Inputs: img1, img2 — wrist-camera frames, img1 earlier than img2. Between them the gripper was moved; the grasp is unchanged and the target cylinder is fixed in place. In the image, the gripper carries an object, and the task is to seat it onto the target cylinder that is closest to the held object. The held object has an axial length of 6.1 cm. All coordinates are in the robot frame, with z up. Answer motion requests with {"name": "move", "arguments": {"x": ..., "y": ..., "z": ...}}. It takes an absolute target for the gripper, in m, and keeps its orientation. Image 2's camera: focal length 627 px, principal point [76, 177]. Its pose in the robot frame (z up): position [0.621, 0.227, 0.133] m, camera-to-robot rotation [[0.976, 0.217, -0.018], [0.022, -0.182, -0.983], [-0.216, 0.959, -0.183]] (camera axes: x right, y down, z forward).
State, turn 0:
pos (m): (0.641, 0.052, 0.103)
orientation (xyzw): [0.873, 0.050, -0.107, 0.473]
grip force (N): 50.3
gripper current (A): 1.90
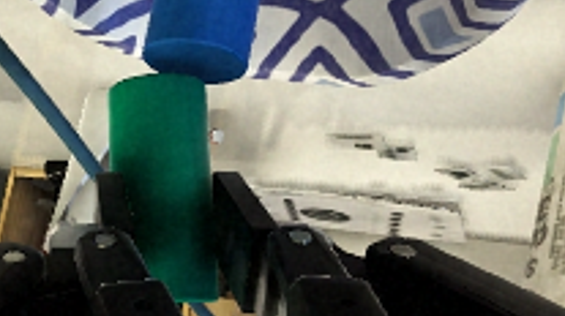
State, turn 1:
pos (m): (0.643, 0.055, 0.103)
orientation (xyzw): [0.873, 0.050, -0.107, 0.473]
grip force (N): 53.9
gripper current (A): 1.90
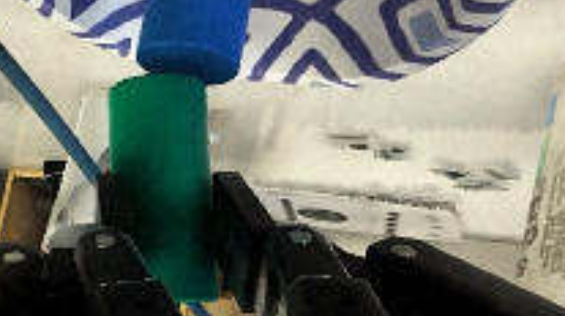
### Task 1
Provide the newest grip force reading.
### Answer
53.9 N
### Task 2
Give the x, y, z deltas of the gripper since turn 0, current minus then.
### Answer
(0.002, 0.003, 0.000)
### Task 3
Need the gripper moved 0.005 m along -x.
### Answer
{"name": "move", "arguments": {"x": 0.638, "y": 0.055, "z": 0.103}}
